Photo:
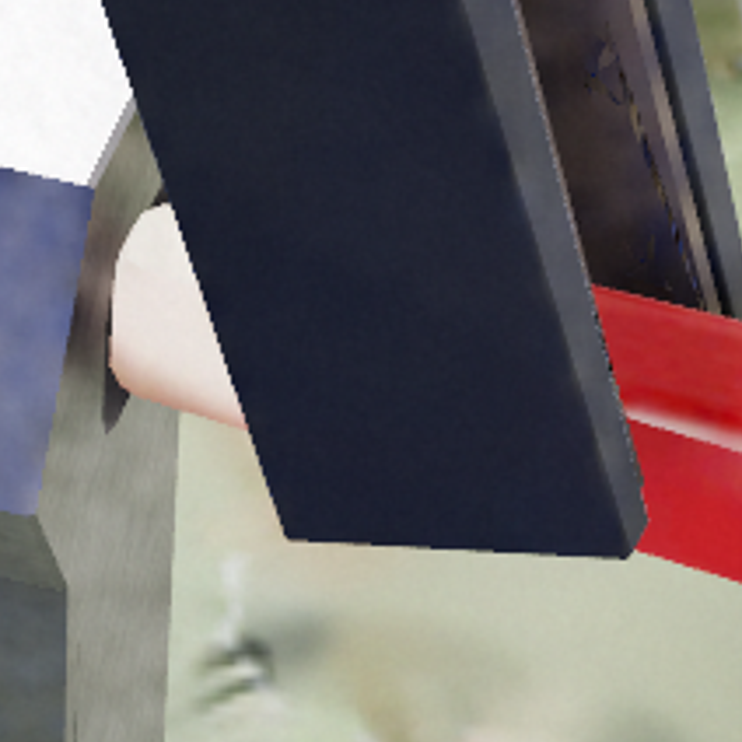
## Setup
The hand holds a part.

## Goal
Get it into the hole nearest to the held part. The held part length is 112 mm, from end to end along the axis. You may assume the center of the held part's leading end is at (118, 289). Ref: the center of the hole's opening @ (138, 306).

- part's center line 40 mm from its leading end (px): (665, 431)
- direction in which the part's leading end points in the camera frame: [-0.95, -0.25, 0.18]
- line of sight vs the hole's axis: 78 deg
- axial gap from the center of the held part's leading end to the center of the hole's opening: 0.3 mm
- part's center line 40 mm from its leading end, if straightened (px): (669, 417)
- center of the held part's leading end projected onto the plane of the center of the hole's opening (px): (114, 288)

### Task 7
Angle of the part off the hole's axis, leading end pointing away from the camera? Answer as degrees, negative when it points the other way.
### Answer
0

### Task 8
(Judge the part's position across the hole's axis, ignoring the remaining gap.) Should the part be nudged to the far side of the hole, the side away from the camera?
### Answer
Yes

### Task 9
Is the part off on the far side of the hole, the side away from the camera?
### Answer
No

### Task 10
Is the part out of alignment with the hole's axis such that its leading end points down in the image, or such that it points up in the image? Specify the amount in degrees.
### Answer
up, 1 deg

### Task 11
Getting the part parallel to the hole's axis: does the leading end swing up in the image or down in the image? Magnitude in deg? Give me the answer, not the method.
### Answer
down, 1 deg
